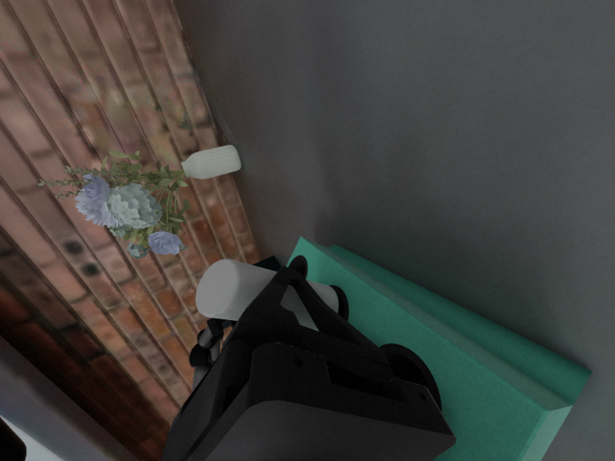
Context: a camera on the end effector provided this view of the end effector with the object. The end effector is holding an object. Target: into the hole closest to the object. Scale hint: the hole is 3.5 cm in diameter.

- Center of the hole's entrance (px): [328, 312]
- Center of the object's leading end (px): [324, 307]
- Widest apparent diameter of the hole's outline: 47 px
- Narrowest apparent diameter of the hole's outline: 30 px
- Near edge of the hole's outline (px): [344, 316]
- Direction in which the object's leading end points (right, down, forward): [0.80, 0.33, 0.51]
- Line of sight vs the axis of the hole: 49 deg
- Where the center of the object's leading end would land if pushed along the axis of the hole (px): [328, 308]
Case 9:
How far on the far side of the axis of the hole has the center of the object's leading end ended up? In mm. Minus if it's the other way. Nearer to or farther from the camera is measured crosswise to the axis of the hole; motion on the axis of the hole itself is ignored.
0
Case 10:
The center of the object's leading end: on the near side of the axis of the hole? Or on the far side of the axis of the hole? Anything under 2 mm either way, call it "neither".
neither
